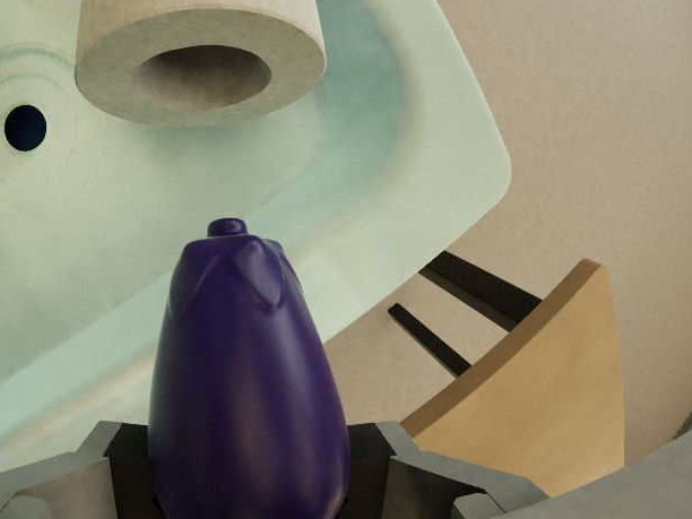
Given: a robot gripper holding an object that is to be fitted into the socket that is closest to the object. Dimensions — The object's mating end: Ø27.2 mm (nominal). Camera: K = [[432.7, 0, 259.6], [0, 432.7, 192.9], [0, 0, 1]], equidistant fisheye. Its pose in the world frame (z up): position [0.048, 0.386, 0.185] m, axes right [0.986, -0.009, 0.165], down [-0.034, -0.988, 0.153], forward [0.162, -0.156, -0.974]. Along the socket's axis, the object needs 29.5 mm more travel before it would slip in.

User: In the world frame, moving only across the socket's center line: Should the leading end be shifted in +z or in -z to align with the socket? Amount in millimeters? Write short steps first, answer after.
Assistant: Move right ≈ -2.8 mm, along [1.00, 0.06, 0.05]
Move away from the camera ≈ 3.0 mm, along [0.07, -0.36, -0.93]
z: -2.8 × 0.05 + 3.0 × -0.93 = -2.9 mm
So: -z, 2.9 mm

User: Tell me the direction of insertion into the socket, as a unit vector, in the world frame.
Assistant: [-0.03, 0.93, -0.36]

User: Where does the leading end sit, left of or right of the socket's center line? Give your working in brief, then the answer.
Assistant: Leading end at [226, 219], socket at [201, 82]
Gap along the axis ≈ 29.5 mm
Pushed straight in, it lands at [214, 74]
Its miss has a component of 13.7 px right
Scale that way ≈ 4.87 px/mm
Offset = 13.7 / 4.87 = 2.8 mm
So: Right

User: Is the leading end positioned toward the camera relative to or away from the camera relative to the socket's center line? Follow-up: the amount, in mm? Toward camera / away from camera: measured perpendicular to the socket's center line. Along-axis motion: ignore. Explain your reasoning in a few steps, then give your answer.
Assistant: Leading end at [226, 219], socket at [201, 82]
Gap along the axis ≈ 29.5 mm
Pushed straight in, it lands at [214, 74]
Its miss has a component of 6.6 px toward the camera
Scale that way ≈ 2.22 px/mm
Offset = 6.6 / 2.22 = 3.0 mm
So: Toward, 3.0 mm

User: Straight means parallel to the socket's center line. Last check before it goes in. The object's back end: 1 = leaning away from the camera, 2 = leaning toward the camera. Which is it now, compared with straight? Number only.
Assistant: 2

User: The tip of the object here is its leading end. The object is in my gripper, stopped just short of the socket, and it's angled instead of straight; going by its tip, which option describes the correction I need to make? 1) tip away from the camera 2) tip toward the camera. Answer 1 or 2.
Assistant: 2

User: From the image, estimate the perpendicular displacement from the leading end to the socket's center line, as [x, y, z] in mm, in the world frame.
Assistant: [-2.6, -1.2, -2.9]
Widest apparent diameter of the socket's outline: 140 px
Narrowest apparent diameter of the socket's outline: 64 px
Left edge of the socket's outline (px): [131, 88]
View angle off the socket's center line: 63°
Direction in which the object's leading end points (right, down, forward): [-0.10, -0.96, 0.26]
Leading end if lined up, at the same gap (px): [211, 222]
